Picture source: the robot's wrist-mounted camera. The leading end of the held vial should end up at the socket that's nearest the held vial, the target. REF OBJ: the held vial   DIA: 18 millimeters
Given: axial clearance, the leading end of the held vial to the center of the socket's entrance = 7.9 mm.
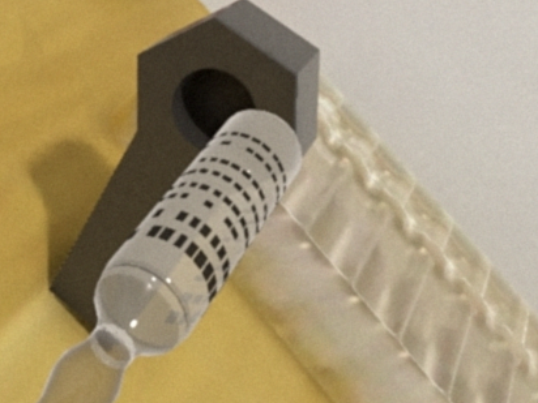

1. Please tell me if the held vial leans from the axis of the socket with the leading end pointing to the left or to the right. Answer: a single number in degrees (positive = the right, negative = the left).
7
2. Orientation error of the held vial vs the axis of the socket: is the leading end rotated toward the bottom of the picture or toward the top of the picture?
up
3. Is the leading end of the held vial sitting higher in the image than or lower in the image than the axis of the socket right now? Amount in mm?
2.8 mm lower
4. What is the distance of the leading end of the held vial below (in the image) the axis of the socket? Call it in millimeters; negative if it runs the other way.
2.8
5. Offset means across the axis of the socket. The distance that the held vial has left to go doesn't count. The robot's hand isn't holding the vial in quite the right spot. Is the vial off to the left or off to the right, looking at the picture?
It's off to the right.
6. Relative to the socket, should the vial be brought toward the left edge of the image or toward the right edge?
It should be brought toward the left edge.
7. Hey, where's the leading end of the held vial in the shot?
(264, 144)
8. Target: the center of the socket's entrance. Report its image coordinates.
(213, 111)
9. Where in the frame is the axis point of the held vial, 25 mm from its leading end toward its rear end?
(212, 213)
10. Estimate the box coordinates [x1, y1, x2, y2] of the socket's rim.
[171, 68, 256, 154]
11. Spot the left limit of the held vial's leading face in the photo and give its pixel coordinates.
(225, 136)
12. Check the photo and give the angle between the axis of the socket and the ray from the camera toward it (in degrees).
27
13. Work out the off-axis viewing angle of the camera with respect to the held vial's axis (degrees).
40
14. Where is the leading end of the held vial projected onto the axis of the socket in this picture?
(201, 123)
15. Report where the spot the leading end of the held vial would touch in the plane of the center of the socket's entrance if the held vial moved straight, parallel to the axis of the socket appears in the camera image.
(274, 131)
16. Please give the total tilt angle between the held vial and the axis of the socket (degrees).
14
